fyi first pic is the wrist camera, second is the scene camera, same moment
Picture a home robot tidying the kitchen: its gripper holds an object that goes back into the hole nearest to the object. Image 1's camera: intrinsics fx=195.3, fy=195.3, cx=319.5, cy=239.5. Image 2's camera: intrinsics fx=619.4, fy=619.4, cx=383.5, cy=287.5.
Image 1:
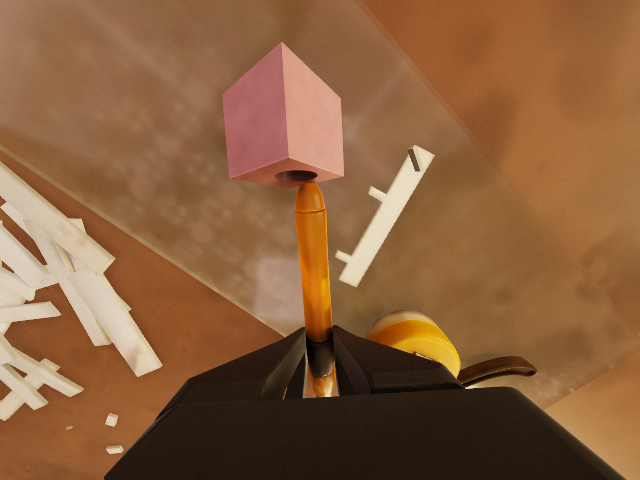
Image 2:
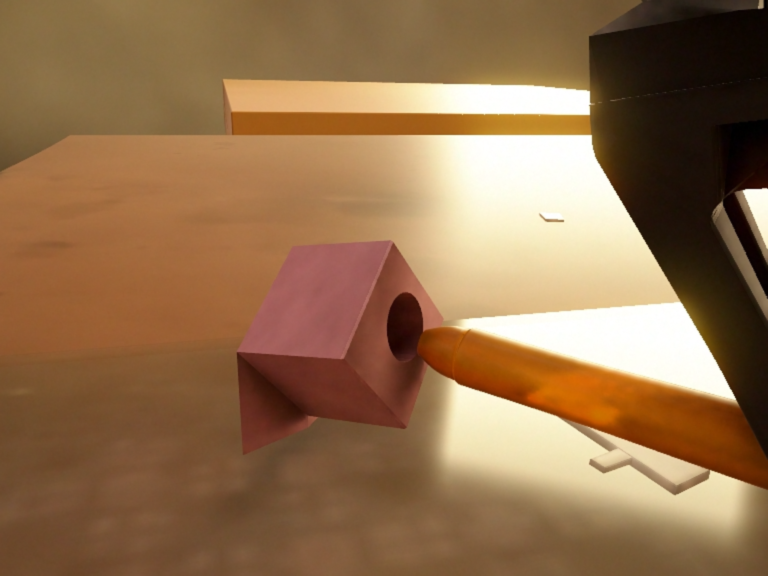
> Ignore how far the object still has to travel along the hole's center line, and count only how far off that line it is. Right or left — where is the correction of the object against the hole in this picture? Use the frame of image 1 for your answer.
Left

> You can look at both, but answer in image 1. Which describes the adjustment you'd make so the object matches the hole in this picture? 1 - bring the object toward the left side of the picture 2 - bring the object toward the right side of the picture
1

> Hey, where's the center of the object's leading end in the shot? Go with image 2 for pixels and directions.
[423, 342]

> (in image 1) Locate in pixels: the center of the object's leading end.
[308, 182]

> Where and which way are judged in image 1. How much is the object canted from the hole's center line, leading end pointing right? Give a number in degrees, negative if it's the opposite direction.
-1.4

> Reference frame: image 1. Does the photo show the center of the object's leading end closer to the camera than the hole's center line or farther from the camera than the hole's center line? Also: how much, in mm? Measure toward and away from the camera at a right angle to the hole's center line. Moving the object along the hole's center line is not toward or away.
5.0 mm farther

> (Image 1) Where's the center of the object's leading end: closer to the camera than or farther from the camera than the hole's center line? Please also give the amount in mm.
5.0 mm farther

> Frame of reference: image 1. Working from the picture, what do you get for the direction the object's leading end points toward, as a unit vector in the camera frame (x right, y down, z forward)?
[-0.06, -0.95, -0.32]

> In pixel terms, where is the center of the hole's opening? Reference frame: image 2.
[405, 327]

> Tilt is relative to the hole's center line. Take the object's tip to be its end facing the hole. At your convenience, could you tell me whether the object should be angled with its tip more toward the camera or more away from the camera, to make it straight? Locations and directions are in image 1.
Away

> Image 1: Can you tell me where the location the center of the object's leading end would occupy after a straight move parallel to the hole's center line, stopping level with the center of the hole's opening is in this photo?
[308, 179]

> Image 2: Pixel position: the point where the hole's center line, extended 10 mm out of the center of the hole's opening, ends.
[443, 328]

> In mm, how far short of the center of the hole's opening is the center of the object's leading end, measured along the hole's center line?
1.5 mm

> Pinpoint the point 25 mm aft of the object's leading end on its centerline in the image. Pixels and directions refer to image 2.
[522, 373]

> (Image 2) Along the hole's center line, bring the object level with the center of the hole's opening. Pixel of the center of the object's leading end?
[417, 342]

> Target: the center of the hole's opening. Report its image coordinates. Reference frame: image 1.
[296, 176]

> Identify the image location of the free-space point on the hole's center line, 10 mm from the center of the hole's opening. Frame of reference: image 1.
[297, 202]

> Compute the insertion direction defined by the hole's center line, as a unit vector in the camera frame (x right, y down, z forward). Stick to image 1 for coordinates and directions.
[-0.05, -1.00, -0.07]
